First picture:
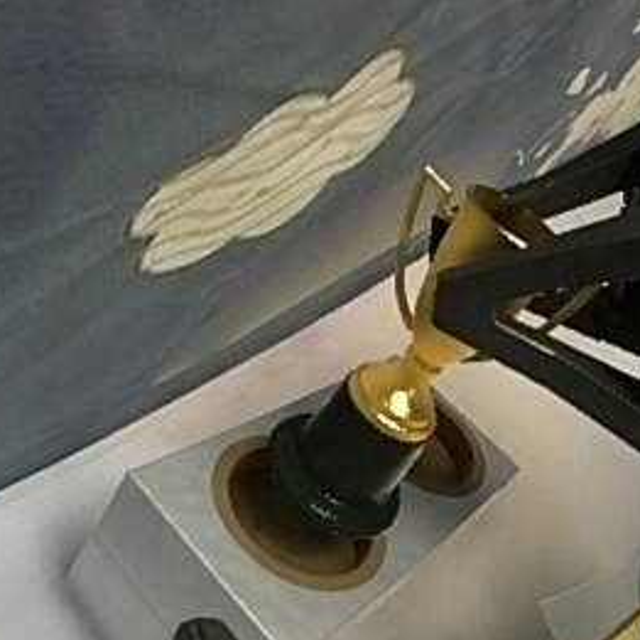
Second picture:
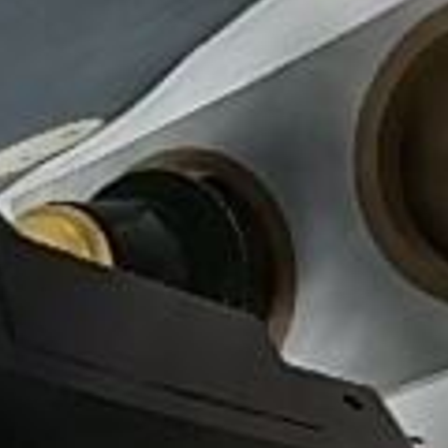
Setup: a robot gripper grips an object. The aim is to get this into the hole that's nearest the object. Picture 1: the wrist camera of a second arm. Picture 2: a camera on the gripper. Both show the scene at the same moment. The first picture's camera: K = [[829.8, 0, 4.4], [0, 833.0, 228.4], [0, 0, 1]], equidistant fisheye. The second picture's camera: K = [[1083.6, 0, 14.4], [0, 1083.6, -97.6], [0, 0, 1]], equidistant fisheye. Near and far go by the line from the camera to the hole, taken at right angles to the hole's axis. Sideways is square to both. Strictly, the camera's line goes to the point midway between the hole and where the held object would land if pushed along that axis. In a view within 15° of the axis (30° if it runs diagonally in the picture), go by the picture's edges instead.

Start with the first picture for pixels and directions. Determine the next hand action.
Tilt the object's back end 2° to the left, pivoting on its leading end. Shift the object 1.8 mm to the left and 3.8 mm nearer to the camera. Then slide it straight in.
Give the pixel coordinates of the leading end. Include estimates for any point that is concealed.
(334, 475)
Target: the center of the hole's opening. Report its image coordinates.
(302, 508)
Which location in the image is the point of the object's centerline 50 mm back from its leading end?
(426, 355)
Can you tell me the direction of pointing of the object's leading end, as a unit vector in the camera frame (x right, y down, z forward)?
[-0.29, 0.80, 0.53]
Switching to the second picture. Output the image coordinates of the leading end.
(150, 279)
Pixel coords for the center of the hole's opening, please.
(175, 284)
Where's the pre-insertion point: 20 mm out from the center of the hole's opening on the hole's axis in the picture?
(119, 281)
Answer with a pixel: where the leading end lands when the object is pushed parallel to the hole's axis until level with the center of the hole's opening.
(190, 281)
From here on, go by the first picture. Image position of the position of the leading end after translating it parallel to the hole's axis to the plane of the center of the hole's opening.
(311, 505)
